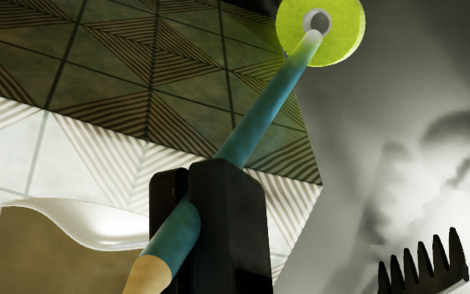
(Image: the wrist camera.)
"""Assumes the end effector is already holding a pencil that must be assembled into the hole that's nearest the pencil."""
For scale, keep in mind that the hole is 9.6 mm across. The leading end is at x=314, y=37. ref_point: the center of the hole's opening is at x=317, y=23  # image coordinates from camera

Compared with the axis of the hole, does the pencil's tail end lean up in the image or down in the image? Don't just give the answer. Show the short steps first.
Leading end at x=314, y=37
50 mm back along its center line: x=287, y=76
If it were straight, that would be at x=284, y=38
The difference has a component of 38.9 px down in the image
At about 3.29 px/mm, that's 38.9 / 3.29 = 11.8 mm
Its tail end leans asin(11.8 / 50) = 14° that way, so its leading end points up in the image
So: Down
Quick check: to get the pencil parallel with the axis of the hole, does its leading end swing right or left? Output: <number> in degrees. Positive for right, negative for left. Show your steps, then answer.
Leading end at x=314, y=37
50 mm back along its center line: x=287, y=76
If it were straight, that would be at x=284, y=38
The difference has a component of 1.7 px right
At about 3.17 px/mm, that's 1.7 / 3.17 = 0.5 mm
Its tail end leans asin(0.5 / 50) = 1° that way, so its leading end points left
So: 1
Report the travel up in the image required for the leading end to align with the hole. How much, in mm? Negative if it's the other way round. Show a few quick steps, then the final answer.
Leading end at x=314, y=37, hole at x=317, y=23
Gap along the axis ≈ 5.2 mm
Pushed straight in, it lands at x=316, y=37
Its miss has a component of 14.4 px down in the image
Scale that way ≈ 2.65 px/mm
Offset = 14.4 / 2.65 = 5.4 mm
So: 5.4
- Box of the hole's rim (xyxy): [304, 10, 329, 36]
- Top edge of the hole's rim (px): x=317, y=10
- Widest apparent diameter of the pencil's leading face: 18 px
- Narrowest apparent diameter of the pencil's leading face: 17 px
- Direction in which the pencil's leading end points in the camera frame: [0.26, -0.42, 0.87]
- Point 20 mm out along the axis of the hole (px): x=307, y=22
